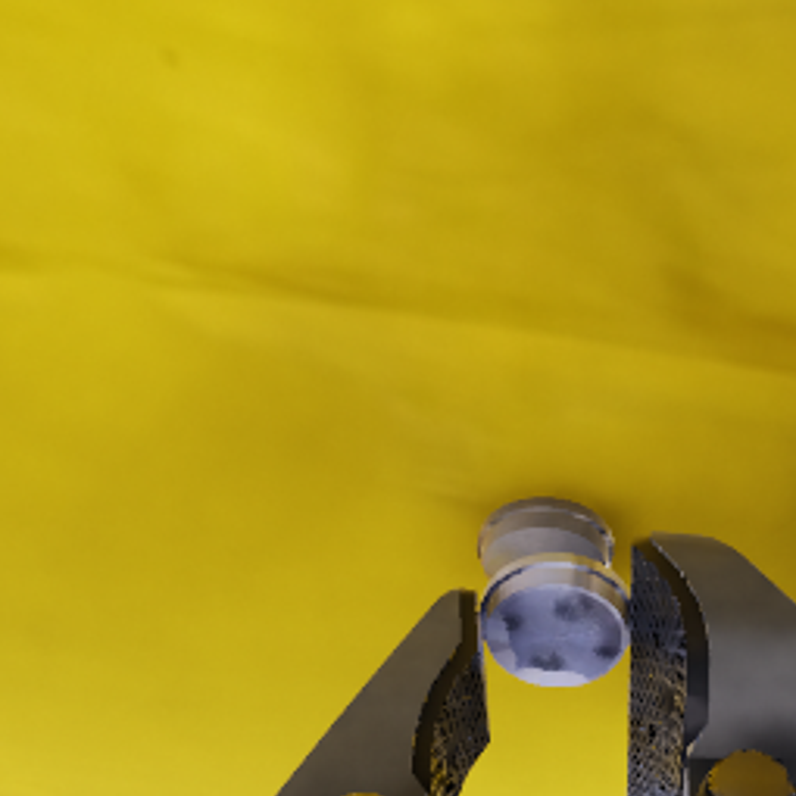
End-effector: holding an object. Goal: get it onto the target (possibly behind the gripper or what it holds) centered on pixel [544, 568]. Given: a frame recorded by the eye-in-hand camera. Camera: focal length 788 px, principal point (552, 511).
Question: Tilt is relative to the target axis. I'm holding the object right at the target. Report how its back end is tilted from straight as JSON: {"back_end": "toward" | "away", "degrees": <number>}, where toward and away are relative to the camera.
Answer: {"back_end": "toward", "degrees": 12}

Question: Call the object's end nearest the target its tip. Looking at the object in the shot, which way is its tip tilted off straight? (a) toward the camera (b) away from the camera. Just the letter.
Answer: b

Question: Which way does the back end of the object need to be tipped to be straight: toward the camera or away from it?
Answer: The back end needs to be tipped away from the camera.

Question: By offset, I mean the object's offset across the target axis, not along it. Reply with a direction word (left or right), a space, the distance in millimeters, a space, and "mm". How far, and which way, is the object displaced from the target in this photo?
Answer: right 2.6 mm

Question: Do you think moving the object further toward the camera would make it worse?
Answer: Yes

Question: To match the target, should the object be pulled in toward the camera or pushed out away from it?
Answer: Pushed out
